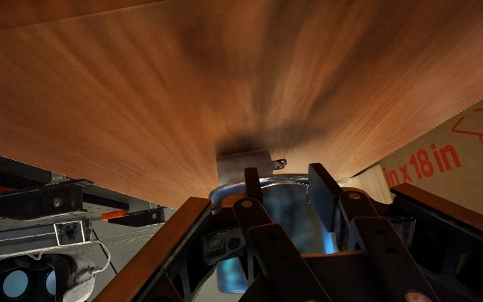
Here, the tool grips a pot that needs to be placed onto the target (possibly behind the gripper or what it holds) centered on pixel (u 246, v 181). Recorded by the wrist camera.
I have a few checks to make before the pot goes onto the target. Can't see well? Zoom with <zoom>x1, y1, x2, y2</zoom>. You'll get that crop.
<zoom>180, 90, 360, 270</zoom>
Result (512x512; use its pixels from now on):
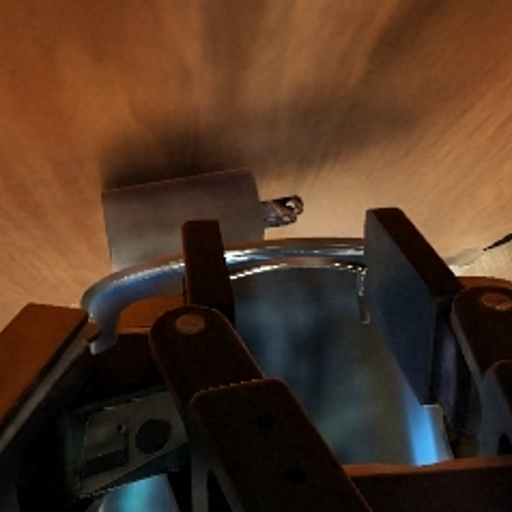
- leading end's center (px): [255, 289]
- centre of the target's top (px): [187, 260]
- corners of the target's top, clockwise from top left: [110, 264], [266, 237], [255, 256], [114, 281]
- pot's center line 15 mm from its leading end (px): [261, 343]
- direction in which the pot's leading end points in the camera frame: [-0.08, -0.93, 0.37]
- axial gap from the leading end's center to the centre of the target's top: 0.0166 m
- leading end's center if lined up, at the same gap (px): [196, 312]
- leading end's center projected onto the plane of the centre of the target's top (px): [243, 231]

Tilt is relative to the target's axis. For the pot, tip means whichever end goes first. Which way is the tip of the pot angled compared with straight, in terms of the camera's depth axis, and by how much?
Away from the camera, 6°

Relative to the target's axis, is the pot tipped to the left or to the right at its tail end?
left

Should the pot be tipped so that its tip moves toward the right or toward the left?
Its tip should move toward the left.

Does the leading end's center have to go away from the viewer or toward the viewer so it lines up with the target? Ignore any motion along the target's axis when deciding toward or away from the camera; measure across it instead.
away

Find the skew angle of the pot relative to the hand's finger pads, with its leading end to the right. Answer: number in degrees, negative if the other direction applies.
-1

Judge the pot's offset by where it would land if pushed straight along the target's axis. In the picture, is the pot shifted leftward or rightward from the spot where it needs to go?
It's shifted rightward.

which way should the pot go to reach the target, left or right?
left
